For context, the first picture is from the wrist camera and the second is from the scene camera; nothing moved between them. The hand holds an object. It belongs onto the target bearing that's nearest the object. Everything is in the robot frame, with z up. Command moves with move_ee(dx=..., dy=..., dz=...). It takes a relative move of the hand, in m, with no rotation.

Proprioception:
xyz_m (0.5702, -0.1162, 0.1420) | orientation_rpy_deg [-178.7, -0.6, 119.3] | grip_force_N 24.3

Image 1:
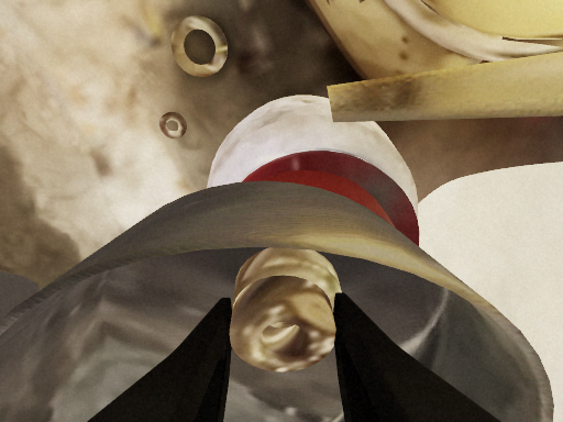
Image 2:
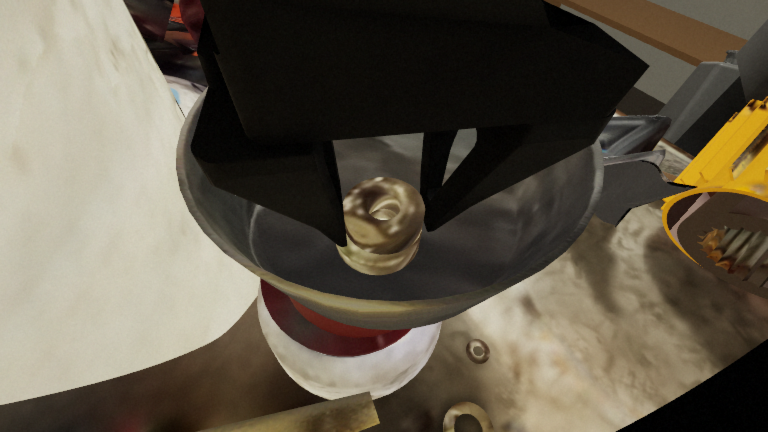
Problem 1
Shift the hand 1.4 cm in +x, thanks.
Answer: move_ee(dx=0.0140, dy=0.0000, dz=0.0000)
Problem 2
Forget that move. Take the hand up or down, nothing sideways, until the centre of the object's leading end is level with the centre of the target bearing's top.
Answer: move_ee(dx=0.0000, dy=0.0000, dz=-0.0057)
